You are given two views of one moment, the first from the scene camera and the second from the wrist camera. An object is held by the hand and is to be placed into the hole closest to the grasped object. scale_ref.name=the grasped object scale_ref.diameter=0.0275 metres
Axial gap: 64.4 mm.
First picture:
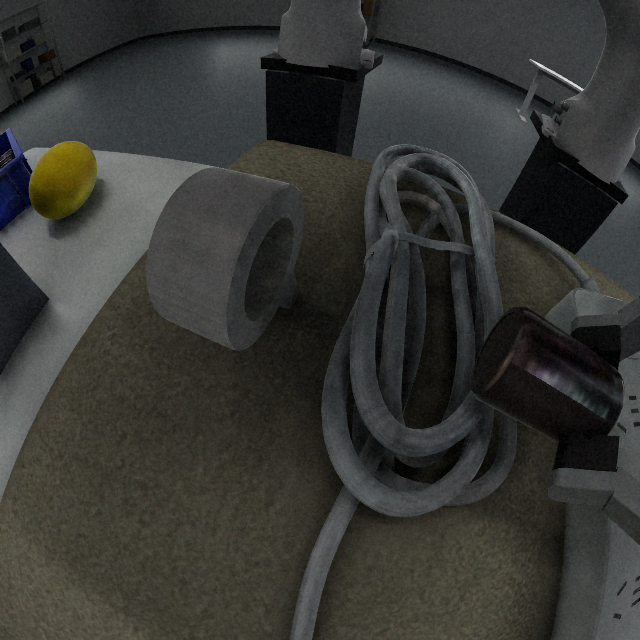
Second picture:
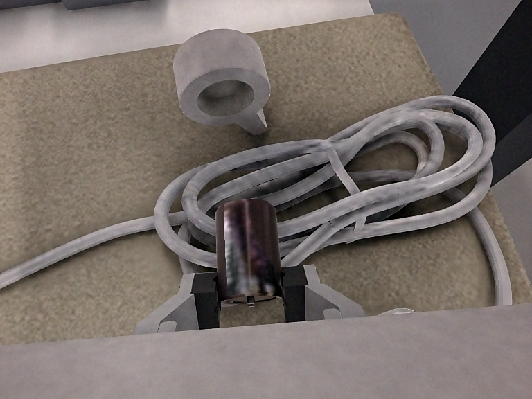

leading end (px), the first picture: [495, 349]
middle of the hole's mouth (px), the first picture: [271, 270]
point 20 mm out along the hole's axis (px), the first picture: [338, 294]
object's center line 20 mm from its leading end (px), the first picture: [549, 381]
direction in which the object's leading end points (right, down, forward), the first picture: [-0.87, -0.46, 0.19]
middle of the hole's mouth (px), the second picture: [226, 99]
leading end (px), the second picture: [245, 208]
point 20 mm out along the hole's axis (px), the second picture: [233, 131]
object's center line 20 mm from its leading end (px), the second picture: [248, 251]
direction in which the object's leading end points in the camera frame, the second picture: [-0.07, -0.93, 0.37]
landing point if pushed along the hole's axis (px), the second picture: [220, 94]
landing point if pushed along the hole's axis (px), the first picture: [266, 264]
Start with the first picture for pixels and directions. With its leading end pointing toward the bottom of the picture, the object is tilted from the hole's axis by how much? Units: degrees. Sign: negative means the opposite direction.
-7
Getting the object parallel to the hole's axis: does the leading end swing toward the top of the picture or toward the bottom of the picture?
down
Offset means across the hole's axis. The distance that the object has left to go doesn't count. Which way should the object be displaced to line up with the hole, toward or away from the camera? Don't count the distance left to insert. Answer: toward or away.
away
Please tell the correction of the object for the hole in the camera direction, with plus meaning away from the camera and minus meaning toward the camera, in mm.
+5.5 mm
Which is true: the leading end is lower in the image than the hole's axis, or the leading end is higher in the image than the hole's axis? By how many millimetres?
1.2 mm higher
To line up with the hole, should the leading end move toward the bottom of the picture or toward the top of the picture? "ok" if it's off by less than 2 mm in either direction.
ok
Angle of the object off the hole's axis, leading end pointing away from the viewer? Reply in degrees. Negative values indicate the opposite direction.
5
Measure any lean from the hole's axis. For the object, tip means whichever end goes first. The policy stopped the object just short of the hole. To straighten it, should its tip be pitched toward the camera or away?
Its tip should be pitched toward the camera.
